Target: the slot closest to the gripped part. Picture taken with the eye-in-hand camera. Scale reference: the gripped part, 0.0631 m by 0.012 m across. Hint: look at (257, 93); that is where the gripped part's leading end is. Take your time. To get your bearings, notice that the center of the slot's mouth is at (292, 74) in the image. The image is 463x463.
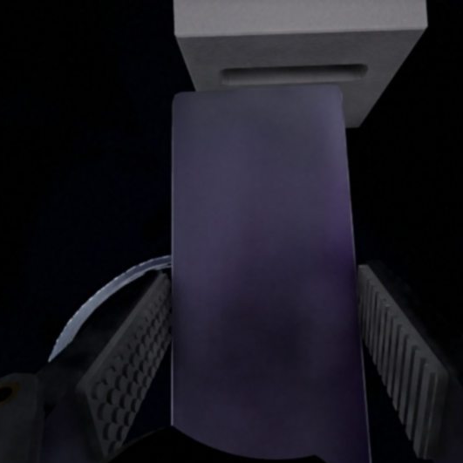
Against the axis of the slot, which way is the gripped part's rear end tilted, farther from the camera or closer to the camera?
closer
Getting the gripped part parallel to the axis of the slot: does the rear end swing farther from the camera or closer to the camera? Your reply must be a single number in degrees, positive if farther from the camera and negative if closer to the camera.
6
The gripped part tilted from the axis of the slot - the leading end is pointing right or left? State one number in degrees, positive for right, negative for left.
0
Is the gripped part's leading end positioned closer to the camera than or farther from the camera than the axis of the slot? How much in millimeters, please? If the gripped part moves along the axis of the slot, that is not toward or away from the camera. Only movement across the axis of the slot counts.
closer, 17.2 mm
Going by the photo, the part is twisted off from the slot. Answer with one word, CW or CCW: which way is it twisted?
CCW
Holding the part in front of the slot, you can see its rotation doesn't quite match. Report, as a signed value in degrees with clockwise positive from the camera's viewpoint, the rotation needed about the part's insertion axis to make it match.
+2 degrees
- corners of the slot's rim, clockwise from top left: (216, 68), (371, 63), (362, 80), (220, 85)
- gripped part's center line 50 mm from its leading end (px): (262, 222)
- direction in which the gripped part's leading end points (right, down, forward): [-0.04, -0.99, 0.15]
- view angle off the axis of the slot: 60°
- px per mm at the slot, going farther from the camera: 1.3
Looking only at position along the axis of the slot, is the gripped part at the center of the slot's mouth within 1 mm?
no
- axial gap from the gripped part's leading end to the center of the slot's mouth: 16.0 mm
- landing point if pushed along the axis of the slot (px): (255, 52)
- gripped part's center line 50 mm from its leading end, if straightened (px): (263, 224)
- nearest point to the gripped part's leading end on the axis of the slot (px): (294, 111)
